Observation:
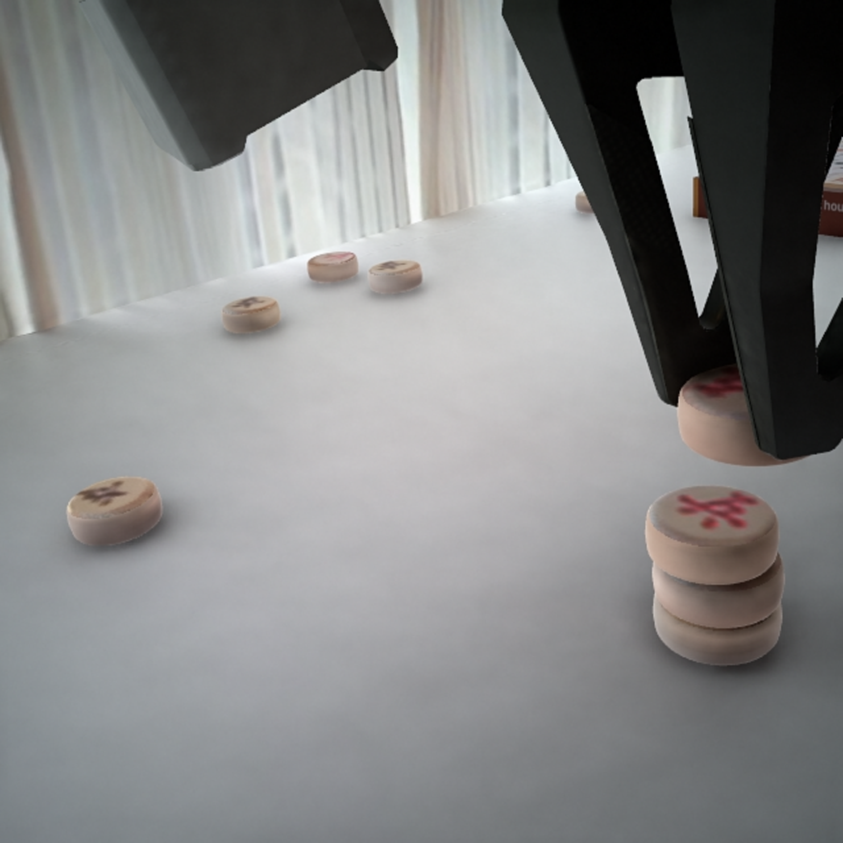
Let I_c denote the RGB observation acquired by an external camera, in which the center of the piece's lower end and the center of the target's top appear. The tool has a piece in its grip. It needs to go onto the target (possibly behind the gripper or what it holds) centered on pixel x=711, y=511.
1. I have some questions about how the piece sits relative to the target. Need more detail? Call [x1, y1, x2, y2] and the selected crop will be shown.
[463, 340, 843, 720]
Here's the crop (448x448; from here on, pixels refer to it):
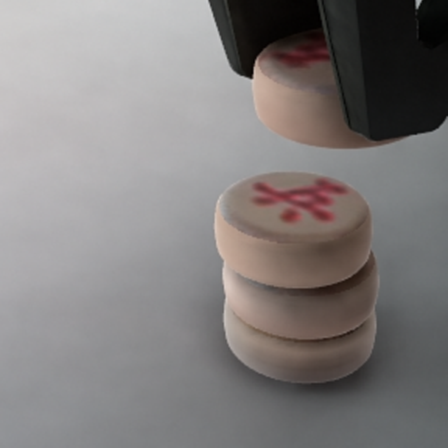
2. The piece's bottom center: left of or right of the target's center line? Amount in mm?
7.5 mm right
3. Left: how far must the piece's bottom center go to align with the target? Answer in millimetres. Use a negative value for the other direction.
+7.5
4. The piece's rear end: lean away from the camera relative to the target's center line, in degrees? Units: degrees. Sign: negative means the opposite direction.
-1
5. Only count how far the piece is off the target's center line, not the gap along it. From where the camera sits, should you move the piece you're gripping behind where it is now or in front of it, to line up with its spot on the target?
Behind
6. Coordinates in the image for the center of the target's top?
[292, 202]
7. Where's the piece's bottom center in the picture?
[341, 114]
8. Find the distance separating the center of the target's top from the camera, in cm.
21.1 cm
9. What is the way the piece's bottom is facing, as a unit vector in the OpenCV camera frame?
[0.13, 0.90, 0.41]
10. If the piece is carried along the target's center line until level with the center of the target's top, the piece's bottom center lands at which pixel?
[338, 238]
